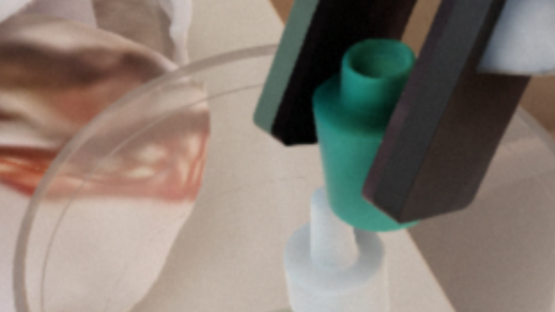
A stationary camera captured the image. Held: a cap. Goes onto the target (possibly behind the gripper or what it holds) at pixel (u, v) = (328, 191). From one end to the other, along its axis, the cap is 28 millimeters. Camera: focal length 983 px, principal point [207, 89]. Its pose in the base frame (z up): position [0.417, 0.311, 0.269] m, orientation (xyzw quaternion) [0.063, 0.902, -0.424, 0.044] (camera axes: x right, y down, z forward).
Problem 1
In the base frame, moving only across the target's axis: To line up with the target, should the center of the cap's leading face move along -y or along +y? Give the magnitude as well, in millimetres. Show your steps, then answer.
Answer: Move right ≈ -8.9 mm, along [-0.99, 0.15, 0.00]
Move farther from the camera ≈ 3.4 mm, along [-0.15, -0.99, 0.00]
y: -8.9 × 0.15 + 3.4 × -0.99 = -4.7 mm
=> 4.7 mm -y
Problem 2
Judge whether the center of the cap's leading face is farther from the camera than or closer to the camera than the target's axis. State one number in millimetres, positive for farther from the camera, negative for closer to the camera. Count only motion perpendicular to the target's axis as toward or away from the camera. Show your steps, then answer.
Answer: Leading end at [383, 192], target at [328, 191]
Gap along the axis ≈ 2.9 mm
Pushed straight on, it lands at [383, 205]
Its miss has a component of 15.4 px closer to the camera
Scale that way ≈ 4.48 px/mm
Offset = 15.4 / 4.48 = 3.4 mm
=> -3.4
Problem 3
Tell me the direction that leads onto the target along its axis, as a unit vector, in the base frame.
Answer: [0.00, 0.00, -1.00]
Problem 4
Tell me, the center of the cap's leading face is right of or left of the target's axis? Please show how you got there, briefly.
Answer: Leading end at [383, 192], target at [328, 191]
Gap along the axis ≈ 2.9 mm
Pushed straight on, it lands at [383, 205]
Its miss has a component of 54.7 px right
Scale that way ≈ 6.17 px/mm
Offset = 54.7 / 6.17 = 8.9 mm
=> Right
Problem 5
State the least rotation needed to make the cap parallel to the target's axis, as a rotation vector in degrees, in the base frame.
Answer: [0, 0, 0]
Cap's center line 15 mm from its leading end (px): [381, 123]
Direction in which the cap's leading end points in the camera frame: [0.14, 0.76, 0.64]
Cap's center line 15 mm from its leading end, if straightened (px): [381, 123]
